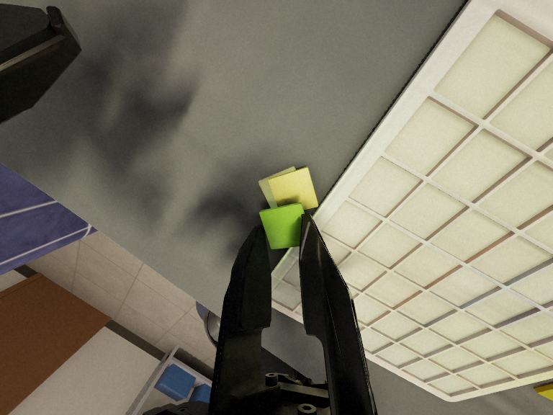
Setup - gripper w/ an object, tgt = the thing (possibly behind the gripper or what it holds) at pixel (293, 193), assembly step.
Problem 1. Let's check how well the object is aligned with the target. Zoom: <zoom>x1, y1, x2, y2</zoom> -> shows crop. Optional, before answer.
<zoom>220, 150, 350, 280</zoom>
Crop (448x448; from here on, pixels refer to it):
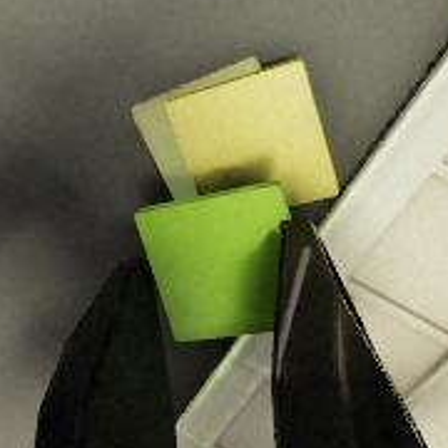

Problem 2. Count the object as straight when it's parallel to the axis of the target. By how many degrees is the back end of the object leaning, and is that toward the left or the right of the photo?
5°, toward the left.

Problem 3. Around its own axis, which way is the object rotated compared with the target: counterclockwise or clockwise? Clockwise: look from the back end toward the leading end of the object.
clockwise

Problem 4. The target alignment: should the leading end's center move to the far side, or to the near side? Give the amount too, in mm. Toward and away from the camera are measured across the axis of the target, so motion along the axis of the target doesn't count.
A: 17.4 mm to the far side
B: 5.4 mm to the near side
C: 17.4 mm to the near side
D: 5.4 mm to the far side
C
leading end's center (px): x=227, y=262
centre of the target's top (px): x=251, y=149
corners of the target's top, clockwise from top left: x=162, y=102, x=302, y=58, x=341, y=195, x=208, y=226
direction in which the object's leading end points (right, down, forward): [0.27, -0.31, 0.91]
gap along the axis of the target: 13.1 mm
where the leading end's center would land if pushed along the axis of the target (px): x=236, y=229
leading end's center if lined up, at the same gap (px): x=243, y=174
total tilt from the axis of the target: 7 degrees
